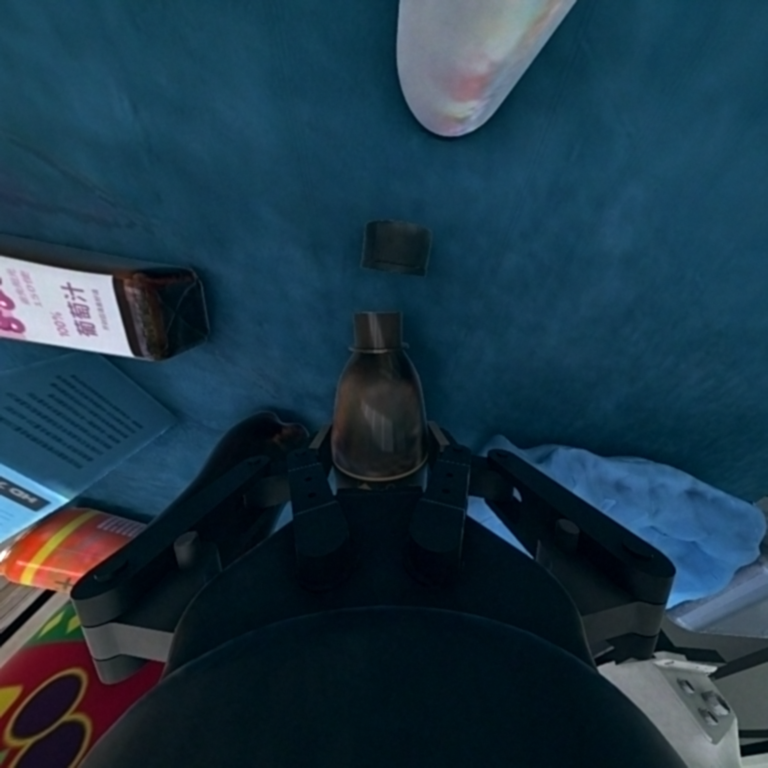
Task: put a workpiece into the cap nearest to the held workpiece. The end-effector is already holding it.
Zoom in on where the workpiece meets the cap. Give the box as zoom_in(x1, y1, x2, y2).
zoom_in(240, 250, 510, 520)
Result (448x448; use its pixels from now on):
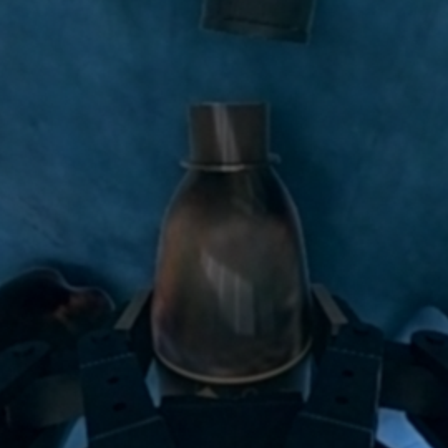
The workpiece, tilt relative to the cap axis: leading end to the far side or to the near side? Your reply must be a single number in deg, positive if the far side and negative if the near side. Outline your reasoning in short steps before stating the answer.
If it were straight, the workpiece would be seen about 99° from end-on
It's seen about 90° from end-on
Its rear end leans 99 - 90 = 9° to the near side, so its leading end points to the far side
Final answer: 9
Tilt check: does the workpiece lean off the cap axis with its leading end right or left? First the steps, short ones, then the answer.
Leading end at (228, 103)
50 mm back along its center line: (232, 252)
If it were straight, that would be at (211, 242)
The difference has a component of 21.2 px right
At about 2.77 px/mm, that's 21.2 / 2.77 = 7.7 mm
Its rear end leans asin(7.7 / 50) = 9° that way, so its leading end points left
Final answer: left
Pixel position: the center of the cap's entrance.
(254, 36)
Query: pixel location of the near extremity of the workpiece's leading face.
(226, 103)
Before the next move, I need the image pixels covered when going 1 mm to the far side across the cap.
0.1
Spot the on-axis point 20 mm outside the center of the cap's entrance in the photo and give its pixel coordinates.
(244, 107)
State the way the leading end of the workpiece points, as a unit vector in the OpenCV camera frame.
[-0.02, -0.95, -0.31]
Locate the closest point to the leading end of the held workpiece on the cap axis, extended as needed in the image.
(244, 105)
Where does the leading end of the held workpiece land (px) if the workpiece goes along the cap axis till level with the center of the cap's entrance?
(236, 34)
